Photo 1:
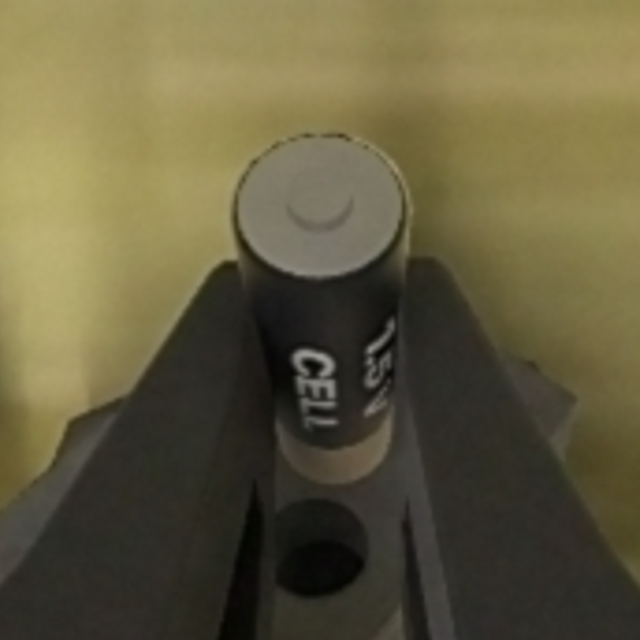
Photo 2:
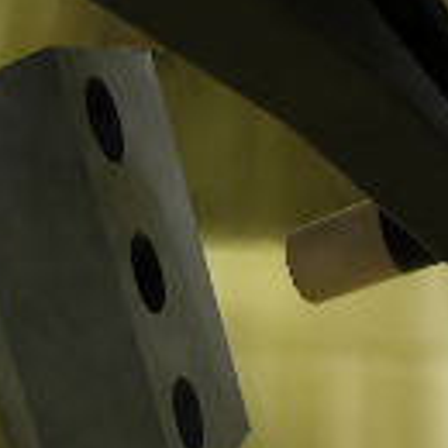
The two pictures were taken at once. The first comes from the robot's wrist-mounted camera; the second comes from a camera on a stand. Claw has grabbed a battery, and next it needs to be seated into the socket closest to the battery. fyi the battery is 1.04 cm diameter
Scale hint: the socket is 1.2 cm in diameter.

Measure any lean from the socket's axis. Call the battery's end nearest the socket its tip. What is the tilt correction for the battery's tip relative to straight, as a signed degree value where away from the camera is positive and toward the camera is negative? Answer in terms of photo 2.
-9.1°
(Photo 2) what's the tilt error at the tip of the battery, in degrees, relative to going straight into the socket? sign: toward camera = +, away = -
-9.1°
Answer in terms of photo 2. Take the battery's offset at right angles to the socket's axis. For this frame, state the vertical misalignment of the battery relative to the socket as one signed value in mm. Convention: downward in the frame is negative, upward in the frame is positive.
-5.1 mm
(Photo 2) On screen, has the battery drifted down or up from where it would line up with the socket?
Down
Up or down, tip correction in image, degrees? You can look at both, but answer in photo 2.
Up 5.2°
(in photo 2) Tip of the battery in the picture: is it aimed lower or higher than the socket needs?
lower
